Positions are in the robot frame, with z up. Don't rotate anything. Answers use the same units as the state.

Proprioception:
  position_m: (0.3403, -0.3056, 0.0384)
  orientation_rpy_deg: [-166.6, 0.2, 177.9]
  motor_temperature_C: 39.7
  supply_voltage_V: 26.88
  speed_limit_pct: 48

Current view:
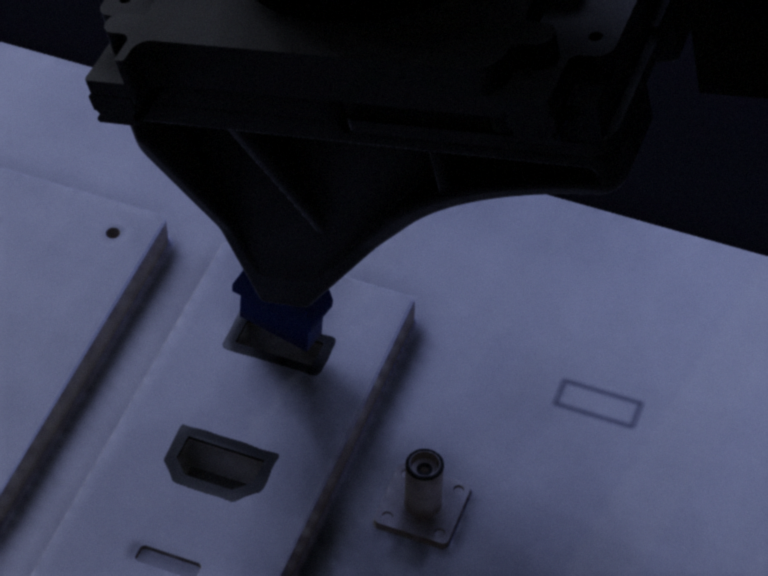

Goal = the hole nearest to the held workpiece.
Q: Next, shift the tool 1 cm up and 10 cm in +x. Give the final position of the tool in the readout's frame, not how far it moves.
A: (0.4403, -0.3056, 0.0484)
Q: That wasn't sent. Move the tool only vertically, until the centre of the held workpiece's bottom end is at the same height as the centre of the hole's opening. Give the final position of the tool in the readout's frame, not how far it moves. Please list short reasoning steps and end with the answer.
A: Now at (0.3403, -0.3056, 0.0384)
Move by (0.0000, 0.0000, -0.0071)
x: 0.3403 + 0.0000 = 0.3403
y: -0.3056 + 0.0000 = -0.3056
z: 0.0384 - 0.0071 = 0.0313
So: (0.3403, -0.3056, 0.0313)
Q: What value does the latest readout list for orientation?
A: [-166.6, 0.2, 177.9]
